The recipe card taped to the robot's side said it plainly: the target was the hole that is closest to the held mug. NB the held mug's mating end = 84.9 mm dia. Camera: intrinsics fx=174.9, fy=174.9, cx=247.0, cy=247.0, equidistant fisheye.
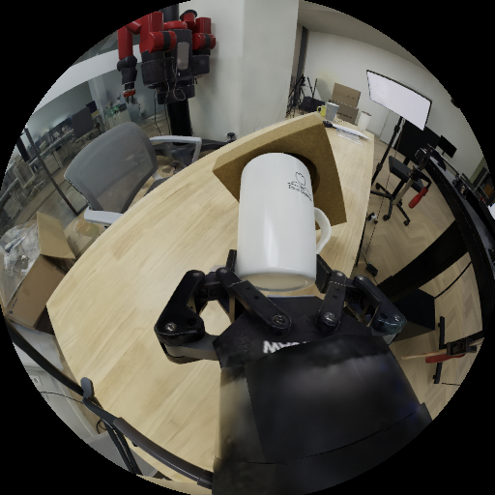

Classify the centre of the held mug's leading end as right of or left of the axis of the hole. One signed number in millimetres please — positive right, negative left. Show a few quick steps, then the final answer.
Leading end at [275, 180], hole at [286, 182]
Gap along the axis ≈ 7.3 mm
Pushed straight in, it lands at [275, 177]
Its miss has a component of 10.5 px left
Scale that way ≈ 0.78 px/mm
Offset = 10.5 / 0.78 = 13.5 mm
Answer: -13.5

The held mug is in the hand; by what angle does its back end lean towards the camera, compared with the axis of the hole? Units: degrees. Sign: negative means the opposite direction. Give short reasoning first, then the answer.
If it were straight, the held mug would be seen about 35° from end-on
It's seen about 41° from end-on
Its back end leans 41 - 35 = 6° farther from the camera, so its leading end points closer to the camera
Answer: -6

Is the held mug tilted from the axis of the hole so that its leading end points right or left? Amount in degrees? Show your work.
Leading end at [275, 180]
50 mm back along its center line: [276, 211]
If it were straight, that would be at [278, 208]
The difference has a component of 1.9 px left
At about 0.95 px/mm, that's 1.9 / 0.95 = 2.0 mm
Its back end leans asin(2.0 / 50) = 2° that way, so its leading end points right
Answer: 2 degrees right

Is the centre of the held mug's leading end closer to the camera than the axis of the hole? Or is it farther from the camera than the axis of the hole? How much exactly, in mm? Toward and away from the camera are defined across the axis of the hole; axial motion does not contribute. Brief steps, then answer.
Leading end at [275, 180], hole at [286, 182]
Gap along the axis ≈ 7.3 mm
Pushed straight in, it lands at [275, 177]
Its miss has a component of 6.2 px closer to the camera
Scale that way ≈ 0.63 px/mm
Offset = 6.2 / 0.63 = 9.8 mm
Answer: 9.8 mm closer

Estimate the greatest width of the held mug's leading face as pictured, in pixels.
68

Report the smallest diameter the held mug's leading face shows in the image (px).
50

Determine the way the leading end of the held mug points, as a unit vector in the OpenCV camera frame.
[0.08, -0.89, 0.45]
